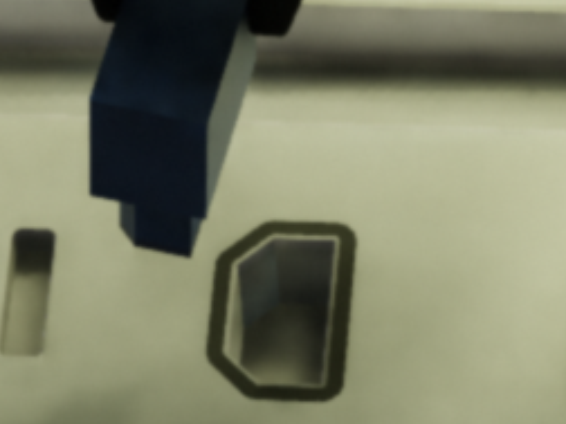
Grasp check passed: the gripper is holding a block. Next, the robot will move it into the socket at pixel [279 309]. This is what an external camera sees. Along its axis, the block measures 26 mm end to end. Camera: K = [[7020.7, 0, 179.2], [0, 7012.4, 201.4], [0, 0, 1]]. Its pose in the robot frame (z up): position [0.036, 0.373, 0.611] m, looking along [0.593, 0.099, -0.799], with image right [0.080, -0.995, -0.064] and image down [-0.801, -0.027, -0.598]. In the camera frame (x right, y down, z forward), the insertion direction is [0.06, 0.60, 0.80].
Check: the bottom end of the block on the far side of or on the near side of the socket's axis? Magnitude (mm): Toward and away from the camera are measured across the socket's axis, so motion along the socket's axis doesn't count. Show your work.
Lower end at x=172, y=187, socket at x=279, y=309
Gap along the axis ≈ 20.7 mm
Pushed straight in, it lands at x=185, y=305
Its miss has a component of 14.0 px to the far side
Scale that way ≈ 7.69 px/mm
Offset = 14.0 / 7.69 = 1.8 mm
Final answer: Far side, 1.8 mm

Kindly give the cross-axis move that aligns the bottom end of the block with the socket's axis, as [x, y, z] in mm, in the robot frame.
[-0.3, -10.0, 0.0]

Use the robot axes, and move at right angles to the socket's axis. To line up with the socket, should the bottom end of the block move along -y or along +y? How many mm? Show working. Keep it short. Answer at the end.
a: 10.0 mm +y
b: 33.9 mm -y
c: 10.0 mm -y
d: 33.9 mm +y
Move right ≈ 9.8 mm, along [0.16, -0.99, 0.00]
Move to the far side ≈ -1.8 mm, along [0.99, 0.16, 0.00]
y: 9.8 × -0.99 + -1.8 × 0.16 = -10.0 mm
Final answer: c

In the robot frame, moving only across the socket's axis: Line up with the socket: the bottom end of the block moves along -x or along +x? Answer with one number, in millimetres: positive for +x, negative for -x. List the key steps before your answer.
Move right ≈ 9.8 mm, along [0.16, -0.99, 0.00]
Move to the far side ≈ -1.8 mm, along [0.99, 0.16, 0.00]
x: 9.8 × 0.16 + -1.8 × 0.99 = -0.2 mm
Final answer: -0.2

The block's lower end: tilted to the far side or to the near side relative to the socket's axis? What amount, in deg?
Far side, 1°

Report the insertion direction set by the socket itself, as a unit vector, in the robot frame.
[0.00, 0.00, -1.00]

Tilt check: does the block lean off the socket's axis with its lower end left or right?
Left

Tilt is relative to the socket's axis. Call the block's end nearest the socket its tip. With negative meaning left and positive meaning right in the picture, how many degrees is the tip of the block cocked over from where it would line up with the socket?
-4°

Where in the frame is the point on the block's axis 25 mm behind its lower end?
x=174, y=38

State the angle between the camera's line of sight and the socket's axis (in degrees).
36°

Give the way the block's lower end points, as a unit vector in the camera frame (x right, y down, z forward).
[-0.01, 0.59, 0.81]

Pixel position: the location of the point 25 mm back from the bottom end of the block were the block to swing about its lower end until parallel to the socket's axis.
x=156, y=37
